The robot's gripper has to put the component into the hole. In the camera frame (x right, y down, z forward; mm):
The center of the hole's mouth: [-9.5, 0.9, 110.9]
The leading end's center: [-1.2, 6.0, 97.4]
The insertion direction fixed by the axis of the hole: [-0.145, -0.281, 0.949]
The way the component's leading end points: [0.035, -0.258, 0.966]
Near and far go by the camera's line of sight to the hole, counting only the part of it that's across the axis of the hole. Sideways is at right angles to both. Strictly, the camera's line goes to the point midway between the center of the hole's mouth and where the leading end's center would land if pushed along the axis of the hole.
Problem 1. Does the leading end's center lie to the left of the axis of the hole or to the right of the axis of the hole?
right
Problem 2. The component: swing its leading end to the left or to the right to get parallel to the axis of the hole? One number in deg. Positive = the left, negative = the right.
9
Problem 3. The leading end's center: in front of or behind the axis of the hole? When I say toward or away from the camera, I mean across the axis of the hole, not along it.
behind
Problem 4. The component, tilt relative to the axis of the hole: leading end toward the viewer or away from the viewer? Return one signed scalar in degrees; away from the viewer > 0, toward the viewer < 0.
4
